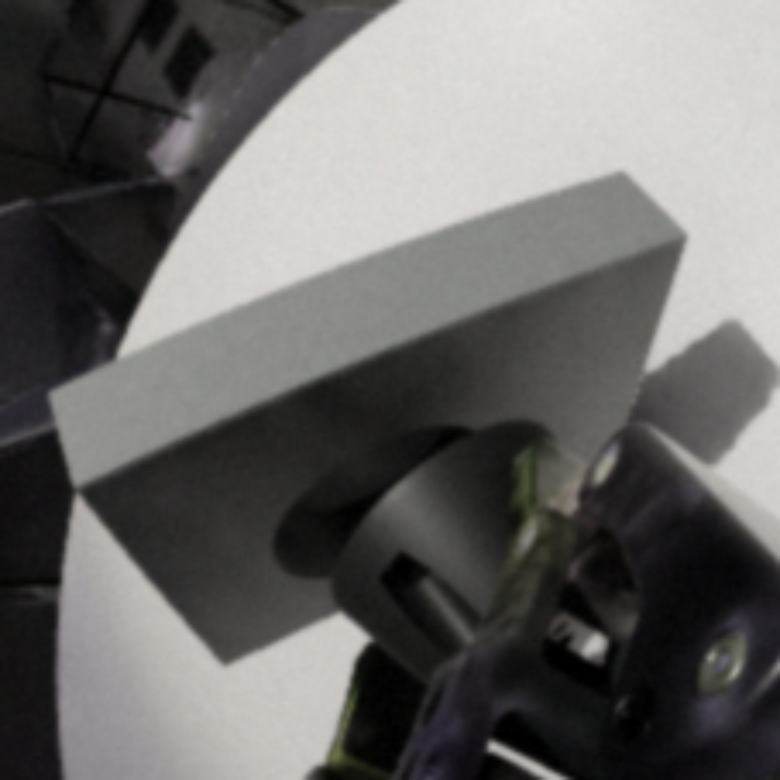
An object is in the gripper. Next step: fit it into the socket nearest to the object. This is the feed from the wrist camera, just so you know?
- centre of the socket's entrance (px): (386,508)
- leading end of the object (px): (448,525)
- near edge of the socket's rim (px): (352,456)
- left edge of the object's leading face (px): (339,609)
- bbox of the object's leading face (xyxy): [331, 420, 554, 616]
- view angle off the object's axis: 67 degrees
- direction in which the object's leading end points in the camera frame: [-0.58, -0.69, 0.42]
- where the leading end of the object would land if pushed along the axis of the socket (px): (404,450)
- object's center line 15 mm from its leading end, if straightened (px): (480,579)

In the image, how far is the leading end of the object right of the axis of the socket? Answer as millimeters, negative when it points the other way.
11.3

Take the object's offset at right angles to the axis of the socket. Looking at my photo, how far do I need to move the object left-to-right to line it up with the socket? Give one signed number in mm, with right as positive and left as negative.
-11.3 mm

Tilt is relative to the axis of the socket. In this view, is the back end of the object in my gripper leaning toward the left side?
No

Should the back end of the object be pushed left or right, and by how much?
Left, 8°

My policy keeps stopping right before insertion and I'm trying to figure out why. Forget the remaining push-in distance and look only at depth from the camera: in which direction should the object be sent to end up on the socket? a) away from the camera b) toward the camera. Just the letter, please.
a

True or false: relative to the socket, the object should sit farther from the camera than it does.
True
